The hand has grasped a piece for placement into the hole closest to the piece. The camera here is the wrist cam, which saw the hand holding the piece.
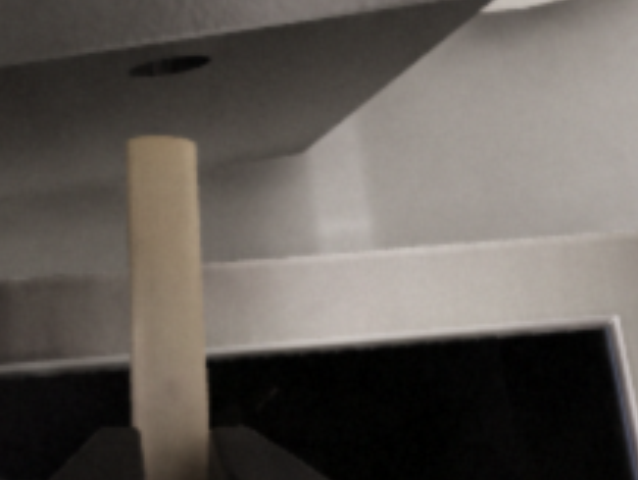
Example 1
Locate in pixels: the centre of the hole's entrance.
(169, 66)

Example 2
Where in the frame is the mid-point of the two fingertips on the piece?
(164, 477)

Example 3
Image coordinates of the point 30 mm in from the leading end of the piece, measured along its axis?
(169, 404)

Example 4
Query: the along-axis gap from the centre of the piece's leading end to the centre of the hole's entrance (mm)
10.1 mm

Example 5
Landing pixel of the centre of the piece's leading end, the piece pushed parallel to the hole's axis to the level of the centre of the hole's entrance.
(144, 62)

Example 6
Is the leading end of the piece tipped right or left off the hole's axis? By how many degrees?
Right, 9°

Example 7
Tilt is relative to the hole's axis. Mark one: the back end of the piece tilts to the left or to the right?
left

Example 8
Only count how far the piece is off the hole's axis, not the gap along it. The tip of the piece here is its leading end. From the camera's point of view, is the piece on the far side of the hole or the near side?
The near side

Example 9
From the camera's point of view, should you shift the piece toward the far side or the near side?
The far side

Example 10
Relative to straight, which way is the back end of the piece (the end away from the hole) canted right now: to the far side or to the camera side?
Camera side

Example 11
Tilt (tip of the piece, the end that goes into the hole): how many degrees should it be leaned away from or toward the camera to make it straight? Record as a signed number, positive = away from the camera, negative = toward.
-10°

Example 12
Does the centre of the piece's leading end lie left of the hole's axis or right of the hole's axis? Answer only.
Left

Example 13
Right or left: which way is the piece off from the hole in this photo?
It's off to the left.
